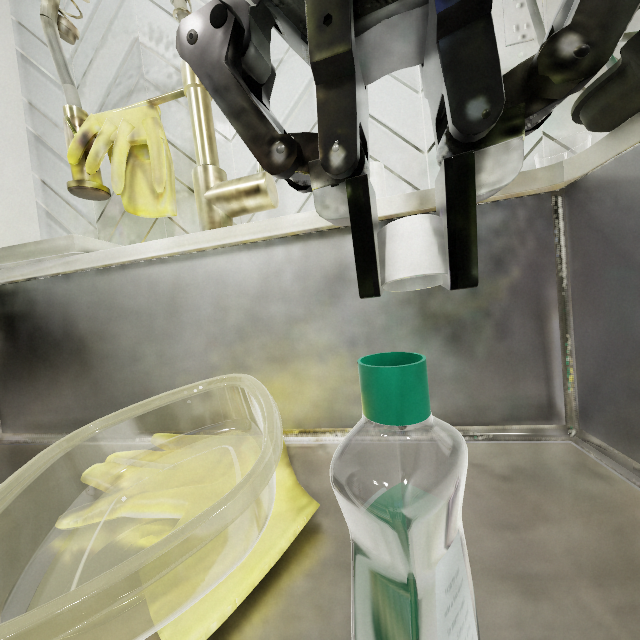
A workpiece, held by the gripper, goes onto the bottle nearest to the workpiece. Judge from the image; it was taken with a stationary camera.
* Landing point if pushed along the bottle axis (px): [420, 349]
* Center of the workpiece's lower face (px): [415, 283]

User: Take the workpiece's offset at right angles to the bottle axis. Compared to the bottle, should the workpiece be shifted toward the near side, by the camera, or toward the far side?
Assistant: Toward the near side, 12.2 mm.

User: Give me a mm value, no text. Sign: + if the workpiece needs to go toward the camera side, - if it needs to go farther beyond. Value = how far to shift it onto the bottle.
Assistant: 12.2
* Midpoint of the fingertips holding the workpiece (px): [414, 289]
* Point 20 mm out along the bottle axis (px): [384, 293]
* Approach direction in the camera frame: [0.11, 0.99, 0.05]

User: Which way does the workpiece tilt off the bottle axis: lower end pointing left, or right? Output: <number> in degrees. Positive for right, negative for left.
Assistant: +1

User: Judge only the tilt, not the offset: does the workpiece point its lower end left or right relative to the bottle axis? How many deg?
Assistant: 1 degree right
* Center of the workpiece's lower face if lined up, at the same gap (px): [383, 285]

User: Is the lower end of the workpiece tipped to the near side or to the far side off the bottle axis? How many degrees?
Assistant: 10 degrees to the near side
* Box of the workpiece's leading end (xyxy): [380, 273, 453, 291]
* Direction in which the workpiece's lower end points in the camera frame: [0.07, 0.99, -0.11]
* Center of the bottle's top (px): [390, 358]
